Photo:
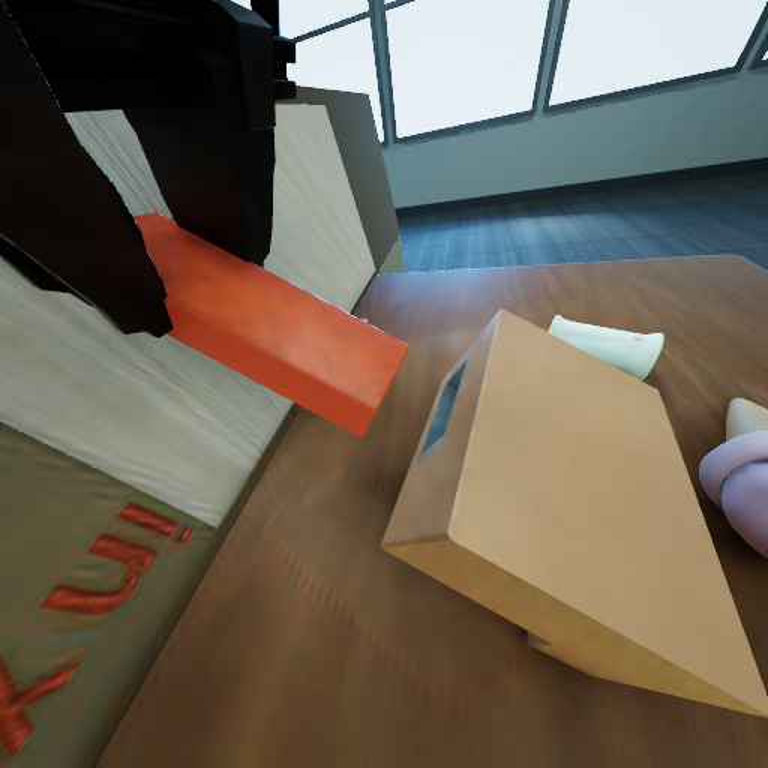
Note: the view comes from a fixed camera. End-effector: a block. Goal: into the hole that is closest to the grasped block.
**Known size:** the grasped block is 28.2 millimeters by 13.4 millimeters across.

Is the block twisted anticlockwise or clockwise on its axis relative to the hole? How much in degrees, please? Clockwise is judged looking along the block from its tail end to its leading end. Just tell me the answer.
anticlockwise, 7 deg
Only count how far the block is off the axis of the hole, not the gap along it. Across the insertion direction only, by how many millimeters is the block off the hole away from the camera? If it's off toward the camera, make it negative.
-6.9 mm
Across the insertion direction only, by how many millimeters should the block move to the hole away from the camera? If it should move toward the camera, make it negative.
+6.9 mm
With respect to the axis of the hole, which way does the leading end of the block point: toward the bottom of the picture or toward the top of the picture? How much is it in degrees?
0 deg
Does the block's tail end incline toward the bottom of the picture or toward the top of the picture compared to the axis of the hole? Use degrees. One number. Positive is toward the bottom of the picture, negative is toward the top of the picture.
0
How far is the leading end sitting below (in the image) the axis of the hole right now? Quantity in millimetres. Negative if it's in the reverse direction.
3.9
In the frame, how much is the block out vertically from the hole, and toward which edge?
3.9 mm, toward the bottom edge
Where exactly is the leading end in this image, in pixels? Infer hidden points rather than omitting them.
(388, 389)
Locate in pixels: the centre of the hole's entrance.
(444, 404)
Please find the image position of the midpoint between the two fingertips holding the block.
(182, 282)
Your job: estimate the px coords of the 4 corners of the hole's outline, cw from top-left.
(467, 358), (443, 434), (420, 454), (445, 384)
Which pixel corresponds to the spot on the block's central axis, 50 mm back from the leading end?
(231, 306)
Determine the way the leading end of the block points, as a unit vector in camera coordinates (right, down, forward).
[0.88, 0.47, -0.01]
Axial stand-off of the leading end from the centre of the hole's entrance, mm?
17.5 mm
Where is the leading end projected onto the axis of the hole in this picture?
(394, 377)
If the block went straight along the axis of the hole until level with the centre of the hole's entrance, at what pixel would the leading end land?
(443, 418)
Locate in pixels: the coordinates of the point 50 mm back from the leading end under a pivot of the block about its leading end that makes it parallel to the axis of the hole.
(234, 306)
